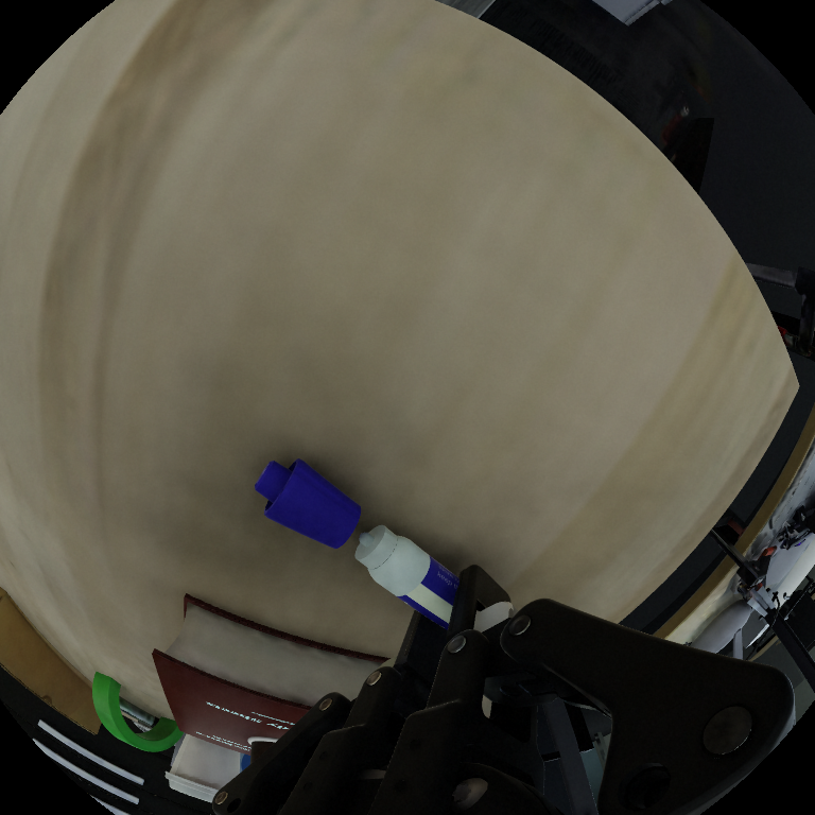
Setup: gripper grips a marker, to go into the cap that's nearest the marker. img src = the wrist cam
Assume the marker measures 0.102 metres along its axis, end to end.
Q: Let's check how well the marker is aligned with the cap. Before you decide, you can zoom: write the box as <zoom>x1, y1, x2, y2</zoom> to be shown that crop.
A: <zoom>290, 430, 510, 650</zoom>
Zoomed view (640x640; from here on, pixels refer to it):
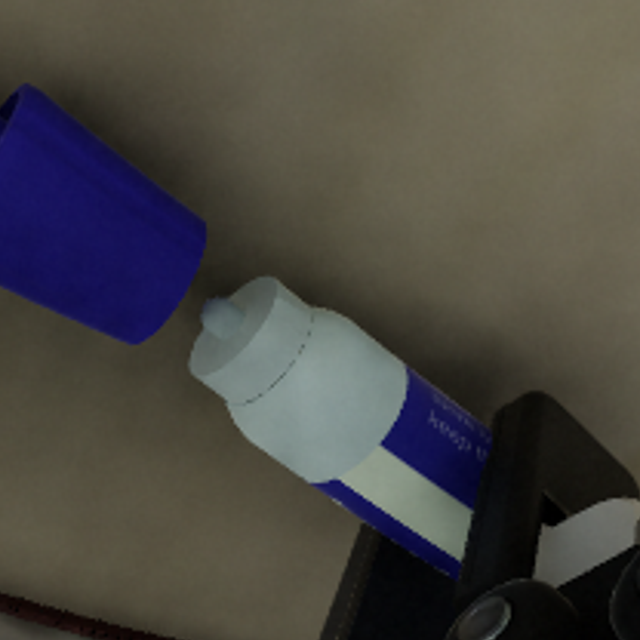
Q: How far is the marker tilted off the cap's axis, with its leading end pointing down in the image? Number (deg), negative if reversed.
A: -10
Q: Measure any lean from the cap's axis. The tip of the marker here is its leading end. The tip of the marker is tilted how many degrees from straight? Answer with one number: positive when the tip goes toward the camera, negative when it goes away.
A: -3°
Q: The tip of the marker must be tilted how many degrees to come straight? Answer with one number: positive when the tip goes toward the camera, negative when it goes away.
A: +3°
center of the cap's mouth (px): (162, 279)
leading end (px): (205, 304)
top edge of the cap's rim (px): (196, 221)
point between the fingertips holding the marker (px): (504, 494)
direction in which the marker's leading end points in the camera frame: [-0.69, -0.70, -0.18]
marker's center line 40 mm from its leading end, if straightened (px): (479, 444)
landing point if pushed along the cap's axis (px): (162, 279)
